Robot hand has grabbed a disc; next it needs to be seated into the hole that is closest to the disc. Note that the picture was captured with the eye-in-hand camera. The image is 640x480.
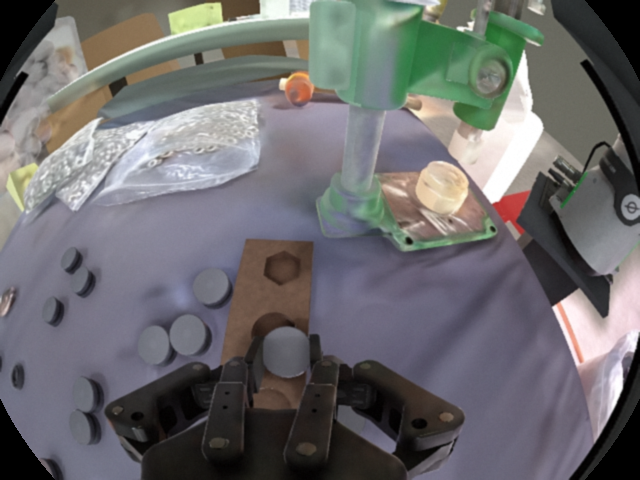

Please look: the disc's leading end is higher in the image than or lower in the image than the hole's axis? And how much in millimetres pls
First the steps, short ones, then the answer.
Leading end at [288, 354], hole at [274, 333]
Gap along the axis ≈ 4.4 mm
Pushed straight in, it lands at [289, 355]
Its miss has a component of 20.4 px down in the image
Scale that way ≈ 1.31 px/mm
Offset = 20.4 / 1.31 = 15.6 mm
So: 15.6 mm lower
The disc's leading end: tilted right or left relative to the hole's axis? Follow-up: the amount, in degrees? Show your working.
Leading end at [288, 354]
10 mm back along its center line: [287, 352]
If it were straight, that would be at [287, 351]
The difference has a component of 0.0 px left
At about 1.51 px/mm, that's 0.0 / 1.51 = 0.0 mm
Its back end leans asin(0.0 / 10) = 0° that way
So: 0°
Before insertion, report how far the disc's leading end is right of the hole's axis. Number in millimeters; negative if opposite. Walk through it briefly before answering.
Leading end at [288, 354], hole at [274, 333]
Gap along the axis ≈ 4.4 mm
Pushed straight in, it lands at [289, 355]
Its miss has a component of 16.4 px right
Scale that way ≈ 1.37 px/mm
Offset = 16.4 / 1.37 = 12.0 mm
So: +12.0
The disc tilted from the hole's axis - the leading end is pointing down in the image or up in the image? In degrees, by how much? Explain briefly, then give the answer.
Leading end at [288, 354]
10 mm back along its center line: [287, 352]
If it were straight, that would be at [287, 351]
The difference has a component of 1.1 px down in the image
At about 1.44 px/mm, that's 1.1 / 1.44 = 0.8 mm
Its back end leans asin(0.8 / 10) = 5° that way, so its leading end points up in the image
So: 5° up
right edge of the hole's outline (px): [297, 334]
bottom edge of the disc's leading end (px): [287, 377]
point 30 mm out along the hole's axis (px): [267, 321]
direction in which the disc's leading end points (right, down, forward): [-0.02, 0.54, 0.84]
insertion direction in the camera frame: [-0.03, 0.60, 0.80]
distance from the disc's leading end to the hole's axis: 19.7 mm
